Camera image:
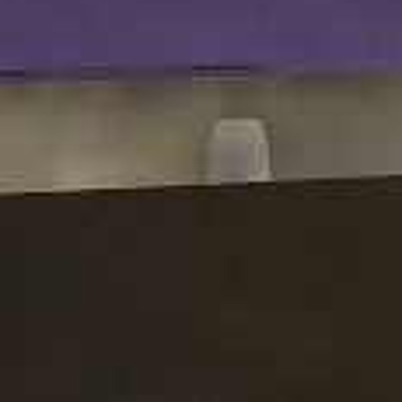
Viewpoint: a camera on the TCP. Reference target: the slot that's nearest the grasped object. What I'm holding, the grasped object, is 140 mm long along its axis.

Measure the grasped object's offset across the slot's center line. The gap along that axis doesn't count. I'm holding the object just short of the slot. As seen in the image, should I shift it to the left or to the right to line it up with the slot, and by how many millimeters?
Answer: To the left, 2 mm

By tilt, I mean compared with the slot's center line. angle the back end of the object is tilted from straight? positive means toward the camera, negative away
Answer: -15°
